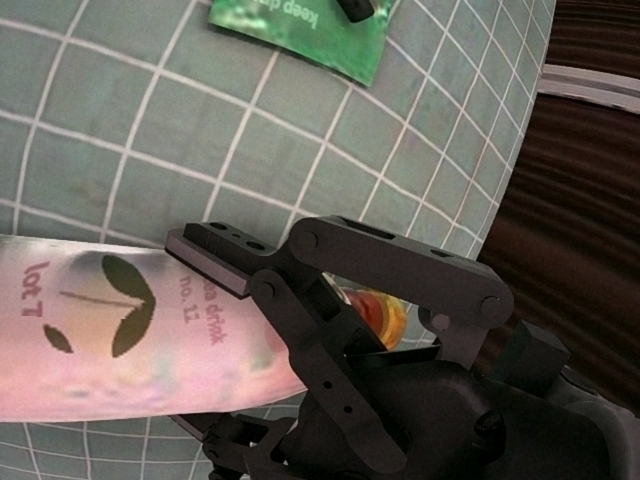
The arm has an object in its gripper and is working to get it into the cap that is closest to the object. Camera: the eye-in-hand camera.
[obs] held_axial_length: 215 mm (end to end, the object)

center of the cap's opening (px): (366, 319)
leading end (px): (360, 318)
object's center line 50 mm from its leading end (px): (296, 326)
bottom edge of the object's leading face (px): (357, 346)
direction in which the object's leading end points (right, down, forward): [0.71, 0.10, 0.69]
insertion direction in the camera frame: [0.74, 0.31, 0.60]
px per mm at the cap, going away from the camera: 1.2
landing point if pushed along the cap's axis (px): (366, 319)
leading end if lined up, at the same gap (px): (359, 318)
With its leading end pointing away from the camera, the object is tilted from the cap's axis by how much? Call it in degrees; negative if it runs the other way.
5
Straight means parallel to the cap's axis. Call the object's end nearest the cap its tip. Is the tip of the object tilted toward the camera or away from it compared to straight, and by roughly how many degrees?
Away from the camera, 5°
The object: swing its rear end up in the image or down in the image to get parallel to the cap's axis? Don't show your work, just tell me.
up
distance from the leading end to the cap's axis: 0 mm
